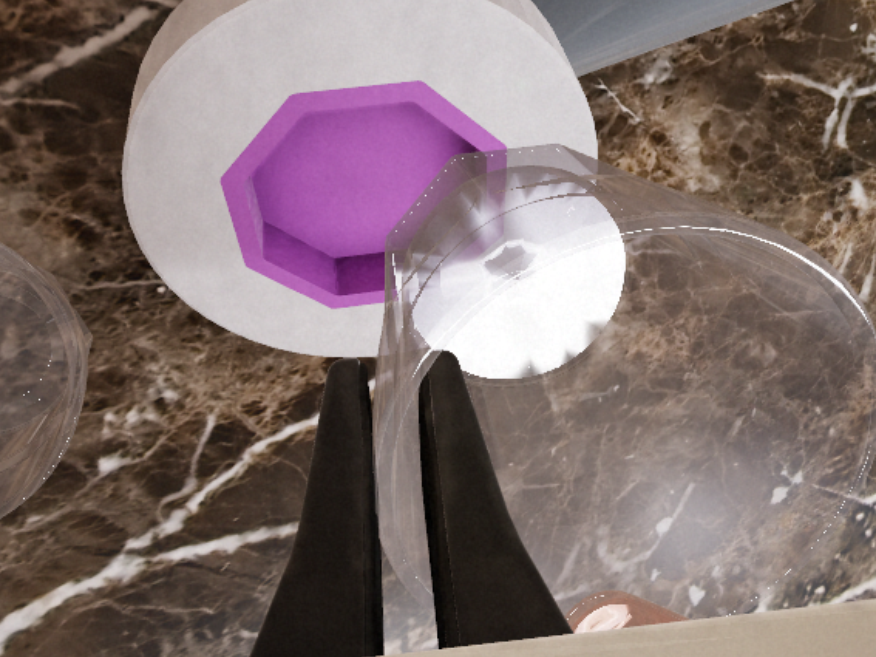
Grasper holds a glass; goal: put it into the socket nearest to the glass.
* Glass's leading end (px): [510, 268]
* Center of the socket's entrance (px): [371, 209]
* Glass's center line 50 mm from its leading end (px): [564, 355]
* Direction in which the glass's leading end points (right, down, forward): [-0.15, -0.45, 0.88]
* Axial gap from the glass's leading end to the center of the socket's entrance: 34.4 mm
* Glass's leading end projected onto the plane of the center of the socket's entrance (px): [485, 184]
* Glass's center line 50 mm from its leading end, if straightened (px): [557, 427]
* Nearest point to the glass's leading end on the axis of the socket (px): [384, 295]

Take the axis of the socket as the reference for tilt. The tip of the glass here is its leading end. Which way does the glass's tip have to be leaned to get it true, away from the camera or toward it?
Toward

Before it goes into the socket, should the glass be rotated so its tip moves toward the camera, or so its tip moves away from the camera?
It should be rotated so its tip moves toward the camera.

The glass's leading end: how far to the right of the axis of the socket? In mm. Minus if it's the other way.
33.2

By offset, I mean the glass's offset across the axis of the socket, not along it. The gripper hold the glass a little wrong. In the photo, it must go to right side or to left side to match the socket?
Left side
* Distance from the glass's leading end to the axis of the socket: 33.2 mm
